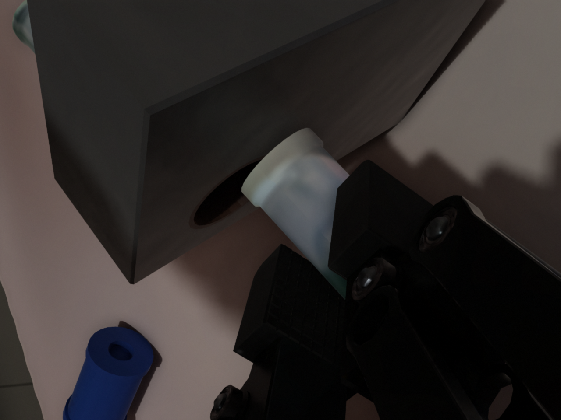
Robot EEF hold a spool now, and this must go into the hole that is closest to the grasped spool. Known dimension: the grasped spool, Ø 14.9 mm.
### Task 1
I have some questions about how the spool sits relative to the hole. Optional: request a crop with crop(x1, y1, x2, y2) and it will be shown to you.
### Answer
crop(120, 0, 430, 310)
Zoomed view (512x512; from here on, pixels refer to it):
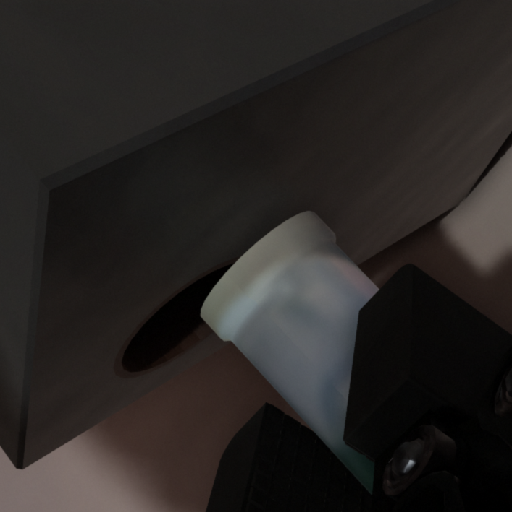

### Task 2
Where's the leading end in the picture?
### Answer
(258,266)

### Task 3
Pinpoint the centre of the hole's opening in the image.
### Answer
(189,318)

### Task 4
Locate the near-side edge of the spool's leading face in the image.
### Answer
(249,248)

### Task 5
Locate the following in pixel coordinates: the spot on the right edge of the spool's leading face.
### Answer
(315,214)

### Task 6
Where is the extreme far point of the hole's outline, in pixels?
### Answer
(206,334)

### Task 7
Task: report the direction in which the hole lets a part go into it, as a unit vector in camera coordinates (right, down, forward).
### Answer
[-0.62, -0.75, 0.23]

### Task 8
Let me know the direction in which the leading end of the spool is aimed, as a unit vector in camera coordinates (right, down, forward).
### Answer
[-0.67, -0.73, 0.16]

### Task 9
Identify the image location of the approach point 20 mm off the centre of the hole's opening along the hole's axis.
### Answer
(308,465)

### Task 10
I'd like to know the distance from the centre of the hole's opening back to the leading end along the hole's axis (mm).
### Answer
2.8 mm

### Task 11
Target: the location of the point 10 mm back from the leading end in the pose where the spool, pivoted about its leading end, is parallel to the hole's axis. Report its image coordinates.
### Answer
(323,343)

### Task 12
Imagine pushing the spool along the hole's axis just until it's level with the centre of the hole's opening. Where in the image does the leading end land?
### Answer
(240,244)

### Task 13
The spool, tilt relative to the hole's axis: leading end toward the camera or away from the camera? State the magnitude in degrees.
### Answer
Toward, 4°

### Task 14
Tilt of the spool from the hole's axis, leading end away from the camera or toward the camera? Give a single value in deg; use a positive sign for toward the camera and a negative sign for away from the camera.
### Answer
4

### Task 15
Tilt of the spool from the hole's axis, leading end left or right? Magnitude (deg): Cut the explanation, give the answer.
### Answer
Left, 3°

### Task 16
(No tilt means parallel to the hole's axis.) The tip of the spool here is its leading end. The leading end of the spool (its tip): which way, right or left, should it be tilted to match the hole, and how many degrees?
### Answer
Right, 3°

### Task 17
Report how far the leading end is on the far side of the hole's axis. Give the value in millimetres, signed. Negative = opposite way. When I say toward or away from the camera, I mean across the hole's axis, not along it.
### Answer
-8.1

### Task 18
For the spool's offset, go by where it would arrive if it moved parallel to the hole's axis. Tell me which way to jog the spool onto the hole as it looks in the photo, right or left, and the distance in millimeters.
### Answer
Left, 8.8 millimeters

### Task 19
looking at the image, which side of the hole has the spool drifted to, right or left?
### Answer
right

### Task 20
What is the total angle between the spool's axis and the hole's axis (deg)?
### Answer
5°
